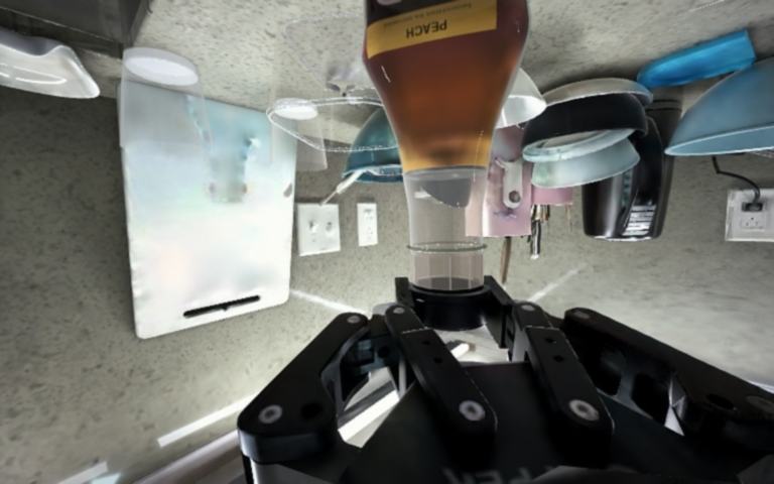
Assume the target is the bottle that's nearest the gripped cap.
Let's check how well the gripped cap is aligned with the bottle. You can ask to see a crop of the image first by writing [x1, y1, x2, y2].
[380, 230, 500, 350]
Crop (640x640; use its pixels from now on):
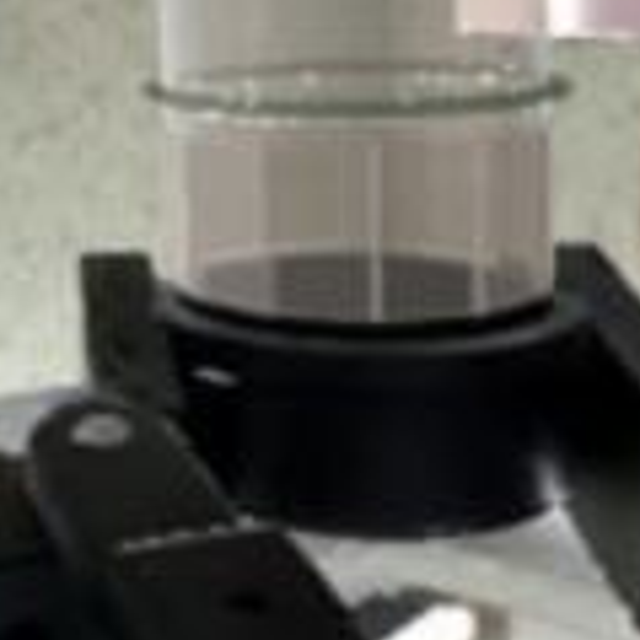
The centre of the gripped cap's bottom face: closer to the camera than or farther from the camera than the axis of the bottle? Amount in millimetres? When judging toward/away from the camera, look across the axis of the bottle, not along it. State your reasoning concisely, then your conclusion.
Leading end at (361, 294), bottle at (356, 273)
Gap along the axis ≈ 3.1 mm
Pushed straight on, it lands at (360, 262)
Its miss has a component of 10.9 px farther from the camera
Scale that way ≈ 2.37 px/mm
Offset = 10.9 / 2.37 = 4.6 mm
Answer: Farther, 4.6 mm
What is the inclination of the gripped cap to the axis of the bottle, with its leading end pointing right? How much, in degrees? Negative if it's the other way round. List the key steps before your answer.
Leading end at (361, 294)
10 mm back along its center line: (361, 395)
If it were straight, that would be at (362, 395)
The difference has a component of 0.7 px left
At about 10.56 px/mm, that's 0.7 / 10.56 = 0.1 mm
Its back end leans asin(0.1 / 10) = 1° that way, so its leading end points right
Answer: 1
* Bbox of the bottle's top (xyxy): [167, 234, 554, 321]
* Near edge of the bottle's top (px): (356, 321)
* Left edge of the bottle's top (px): (167, 270)
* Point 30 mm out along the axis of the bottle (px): (360, 583)
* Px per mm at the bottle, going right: 11.0
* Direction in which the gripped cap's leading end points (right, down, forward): [-0.02, -1.00, -0.09]
